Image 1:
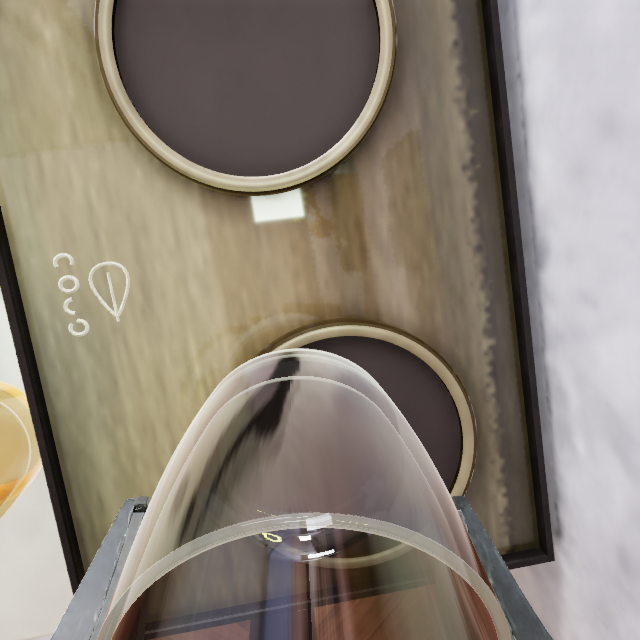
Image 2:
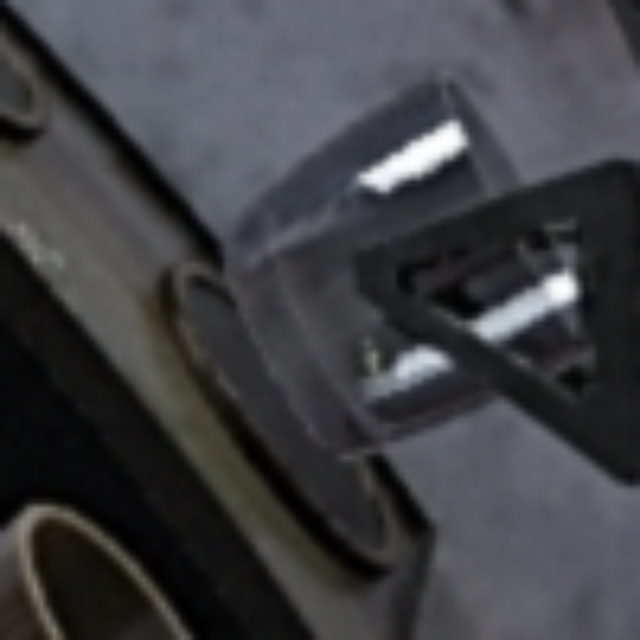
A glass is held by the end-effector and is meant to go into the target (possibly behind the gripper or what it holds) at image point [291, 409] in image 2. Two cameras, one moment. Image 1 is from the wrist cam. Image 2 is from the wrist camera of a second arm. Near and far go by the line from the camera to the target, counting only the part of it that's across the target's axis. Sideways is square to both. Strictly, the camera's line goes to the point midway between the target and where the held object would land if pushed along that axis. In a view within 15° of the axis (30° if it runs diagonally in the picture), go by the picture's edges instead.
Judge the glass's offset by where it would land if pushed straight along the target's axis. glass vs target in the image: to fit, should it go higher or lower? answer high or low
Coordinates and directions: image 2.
low

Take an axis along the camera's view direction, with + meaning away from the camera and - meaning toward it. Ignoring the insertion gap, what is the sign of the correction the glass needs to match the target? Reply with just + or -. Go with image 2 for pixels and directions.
+

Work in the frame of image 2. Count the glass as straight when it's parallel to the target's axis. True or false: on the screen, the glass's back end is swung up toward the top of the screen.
False

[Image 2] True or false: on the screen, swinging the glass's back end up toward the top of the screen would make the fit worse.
False

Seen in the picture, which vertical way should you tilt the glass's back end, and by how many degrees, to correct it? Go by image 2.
Up, 10°
